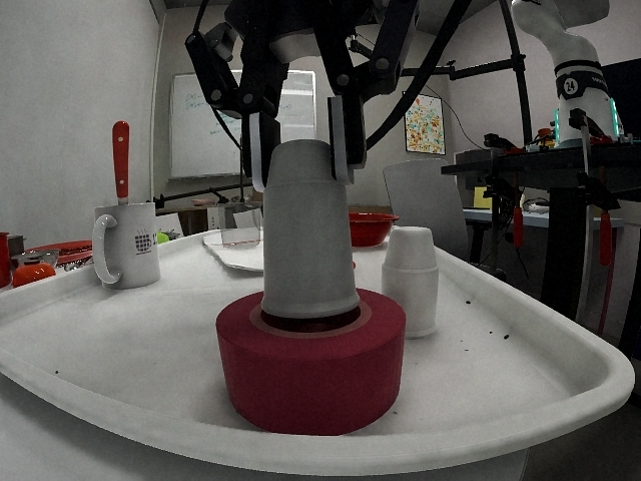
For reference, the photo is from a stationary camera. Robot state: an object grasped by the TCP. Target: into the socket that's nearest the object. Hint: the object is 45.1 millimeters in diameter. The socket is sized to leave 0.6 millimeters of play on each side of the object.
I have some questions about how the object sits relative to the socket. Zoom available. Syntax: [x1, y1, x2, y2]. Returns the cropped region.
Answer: [120, 100, 460, 440]
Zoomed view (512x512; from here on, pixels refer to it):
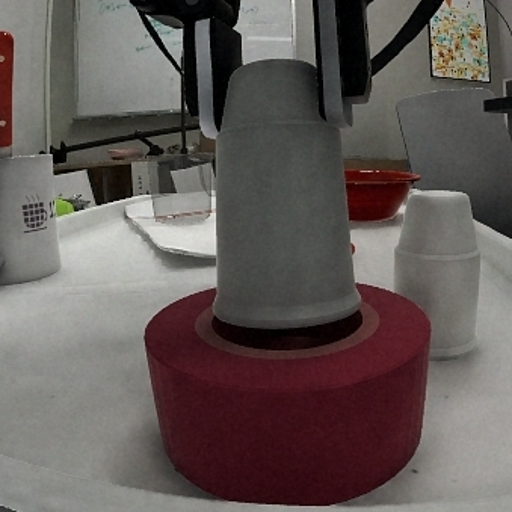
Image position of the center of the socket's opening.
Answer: (287, 317)
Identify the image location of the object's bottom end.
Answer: (287, 307)
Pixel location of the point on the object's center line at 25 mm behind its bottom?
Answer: (282, 225)
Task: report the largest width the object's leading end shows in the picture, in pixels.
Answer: 148 px
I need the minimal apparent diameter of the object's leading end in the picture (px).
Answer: 37 px
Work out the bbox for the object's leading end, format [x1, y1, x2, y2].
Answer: [213, 291, 361, 329]
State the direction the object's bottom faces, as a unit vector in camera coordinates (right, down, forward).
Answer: [0.05, 1.00, 0.04]
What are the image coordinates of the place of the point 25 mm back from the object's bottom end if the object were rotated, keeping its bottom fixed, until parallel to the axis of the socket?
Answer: (284, 226)
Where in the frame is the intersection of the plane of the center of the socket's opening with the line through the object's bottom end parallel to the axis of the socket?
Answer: (287, 317)
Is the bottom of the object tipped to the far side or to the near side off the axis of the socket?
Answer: Near side
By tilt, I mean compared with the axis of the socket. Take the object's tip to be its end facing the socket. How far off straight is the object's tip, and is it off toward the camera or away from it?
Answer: 6°, toward the camera
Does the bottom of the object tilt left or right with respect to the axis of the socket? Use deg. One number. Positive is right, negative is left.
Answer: 1
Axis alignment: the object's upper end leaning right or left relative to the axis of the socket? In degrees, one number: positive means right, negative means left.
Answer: -1
